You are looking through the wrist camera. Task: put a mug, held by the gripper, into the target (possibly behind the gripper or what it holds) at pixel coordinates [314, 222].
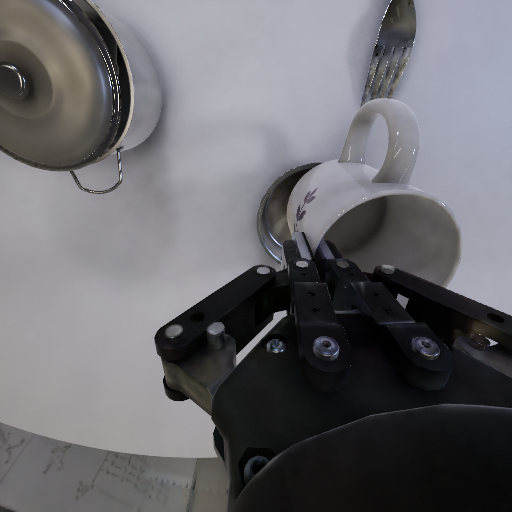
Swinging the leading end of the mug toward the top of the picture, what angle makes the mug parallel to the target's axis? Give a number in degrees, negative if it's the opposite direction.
1

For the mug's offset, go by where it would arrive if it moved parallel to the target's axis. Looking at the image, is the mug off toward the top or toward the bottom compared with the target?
It's off toward the top of the image.

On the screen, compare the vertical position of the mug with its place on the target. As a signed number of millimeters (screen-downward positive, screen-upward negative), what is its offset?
-10.8 mm
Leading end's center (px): [335, 210]
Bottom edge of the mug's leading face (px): [329, 254]
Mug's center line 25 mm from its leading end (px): [344, 220]
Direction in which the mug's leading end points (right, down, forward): [-0.01, -0.45, 0.89]
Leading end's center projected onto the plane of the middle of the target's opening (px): [335, 210]
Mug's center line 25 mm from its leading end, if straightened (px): [344, 220]
